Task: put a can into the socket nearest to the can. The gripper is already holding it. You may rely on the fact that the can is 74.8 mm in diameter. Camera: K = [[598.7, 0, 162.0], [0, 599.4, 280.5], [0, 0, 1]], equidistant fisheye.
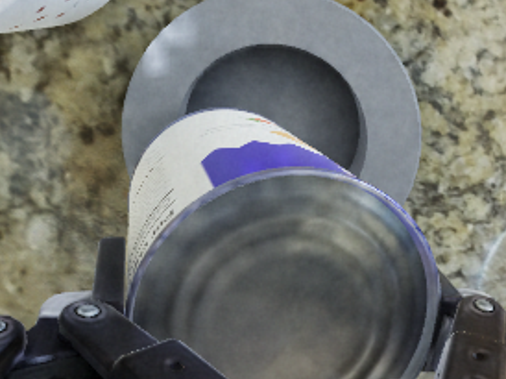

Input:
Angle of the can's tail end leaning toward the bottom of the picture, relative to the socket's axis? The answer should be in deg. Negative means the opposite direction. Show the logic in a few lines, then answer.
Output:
Leading end at [222, 201]
50 mm back along its center line: [244, 243]
If it were straight, that would be at [207, 249]
The difference has a component of 7.8 px toward the top of the picture
At about 2.91 px/mm, that's 7.8 / 2.91 = 2.7 mm
Its tail end leans asin(2.7 / 50) = 3° that way, so its leading end points toward the bottom of the picture
=> -3
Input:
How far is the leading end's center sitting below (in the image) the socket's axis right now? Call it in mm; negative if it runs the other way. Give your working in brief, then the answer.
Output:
Leading end at [222, 201], socket at [271, 140]
Gap along the axis ≈ 18.2 mm
Pushed straight in, it lands at [227, 188]
Its miss has a component of 50.7 px toward the bottom of the picture
Scale that way ≈ 2.32 px/mm
Offset = 50.7 / 2.32 = 21.9 mm
=> 21.9
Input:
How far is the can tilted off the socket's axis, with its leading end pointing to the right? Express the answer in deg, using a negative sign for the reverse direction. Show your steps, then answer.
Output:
Leading end at [222, 201]
50 mm back along its center line: [244, 243]
If it were straight, that would be at [207, 249]
The difference has a component of 36.4 px to the right
At about 3.14 px/mm, that's 36.4 / 3.14 = 11.6 mm
Its tail end leans asin(11.6 / 50) = 13° that way, so its leading end points to the left
=> -13
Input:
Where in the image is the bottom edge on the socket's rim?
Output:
[265, 231]
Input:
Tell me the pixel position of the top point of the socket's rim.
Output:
[275, 43]
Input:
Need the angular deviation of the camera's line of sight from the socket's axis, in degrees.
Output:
12
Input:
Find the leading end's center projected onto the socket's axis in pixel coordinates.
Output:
[270, 150]
